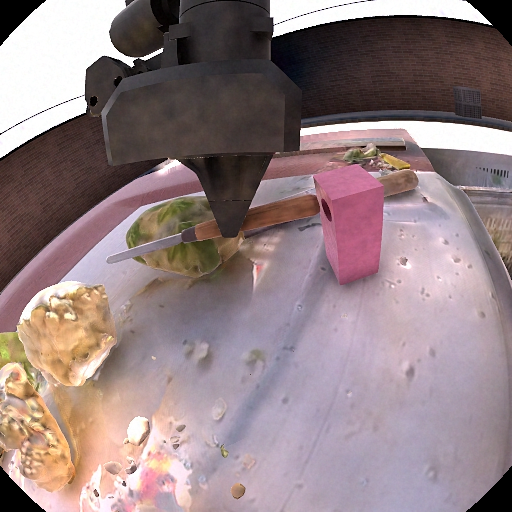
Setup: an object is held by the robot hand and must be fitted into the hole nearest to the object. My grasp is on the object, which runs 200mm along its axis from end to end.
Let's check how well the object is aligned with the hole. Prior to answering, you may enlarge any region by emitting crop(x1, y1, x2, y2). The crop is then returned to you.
crop(220, 140, 370, 290)
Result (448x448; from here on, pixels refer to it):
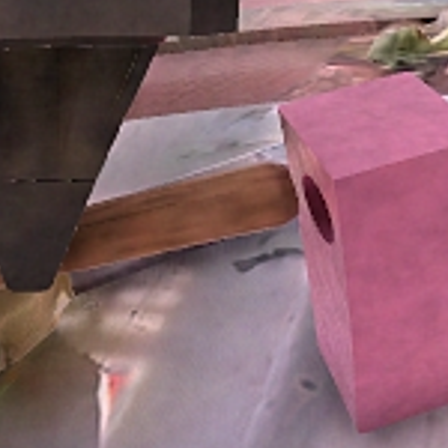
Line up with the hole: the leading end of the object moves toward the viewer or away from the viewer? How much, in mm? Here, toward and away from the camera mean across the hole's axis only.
Unclear from this view: probably between 17 mm toward and 2 mm toward. I'd look again from closer, or from another side.
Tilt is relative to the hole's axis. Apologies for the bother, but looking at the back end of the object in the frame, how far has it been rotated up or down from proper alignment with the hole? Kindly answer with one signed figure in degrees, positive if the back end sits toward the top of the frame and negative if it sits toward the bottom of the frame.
+4°
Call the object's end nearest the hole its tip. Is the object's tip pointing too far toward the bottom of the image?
Yes
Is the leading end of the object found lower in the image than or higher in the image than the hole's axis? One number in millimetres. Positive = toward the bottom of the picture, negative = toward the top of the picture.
-6
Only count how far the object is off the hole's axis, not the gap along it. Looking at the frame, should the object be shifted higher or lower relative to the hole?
Lower
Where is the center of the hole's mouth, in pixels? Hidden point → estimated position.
(317, 208)
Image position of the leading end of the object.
(293, 189)
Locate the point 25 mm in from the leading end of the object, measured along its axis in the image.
(198, 210)
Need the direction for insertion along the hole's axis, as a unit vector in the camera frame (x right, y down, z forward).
[0.95, -0.30, -0.14]
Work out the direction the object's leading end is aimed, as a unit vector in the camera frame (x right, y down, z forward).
[0.97, -0.23, -0.11]
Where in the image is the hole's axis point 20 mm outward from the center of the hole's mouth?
(239, 232)
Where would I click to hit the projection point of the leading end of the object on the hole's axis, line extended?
(308, 211)
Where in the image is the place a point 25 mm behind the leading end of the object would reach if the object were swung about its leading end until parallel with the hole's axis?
(200, 217)
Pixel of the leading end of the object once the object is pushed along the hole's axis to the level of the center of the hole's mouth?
(302, 186)
